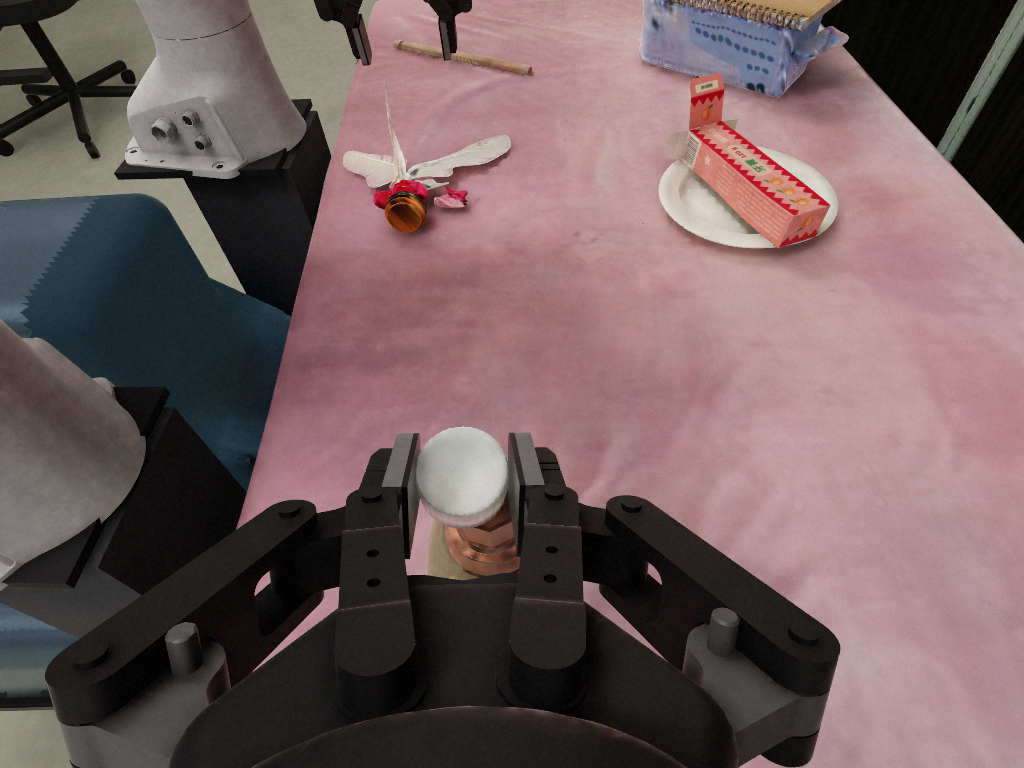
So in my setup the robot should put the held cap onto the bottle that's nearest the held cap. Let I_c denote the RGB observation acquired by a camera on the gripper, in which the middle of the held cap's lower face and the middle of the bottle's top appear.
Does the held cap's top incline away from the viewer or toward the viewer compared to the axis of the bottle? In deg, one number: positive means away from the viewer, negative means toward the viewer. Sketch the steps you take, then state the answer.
Leading end at (463, 484)
10 mm back along its center line: (462, 475)
If it were straight, that would be at (459, 468)
The difference has a component of 6.7 px toward the viewer
At about 2.82 px/mm, that's 6.7 / 2.82 = 2.4 mm
Its top leans asin(2.4 / 10) = 14° that way, so its leading end points away from the viewer
Final answer: -14

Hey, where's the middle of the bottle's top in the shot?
(488, 499)

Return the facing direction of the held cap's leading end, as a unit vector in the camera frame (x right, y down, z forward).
[-0.05, 0.43, 0.90]

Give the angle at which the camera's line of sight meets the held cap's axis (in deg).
16°

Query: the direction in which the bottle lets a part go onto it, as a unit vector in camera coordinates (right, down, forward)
[0.05, 0.62, 0.79]

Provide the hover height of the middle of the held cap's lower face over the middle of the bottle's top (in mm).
10.9 mm

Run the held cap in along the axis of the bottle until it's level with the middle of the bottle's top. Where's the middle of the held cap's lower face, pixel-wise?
(467, 500)
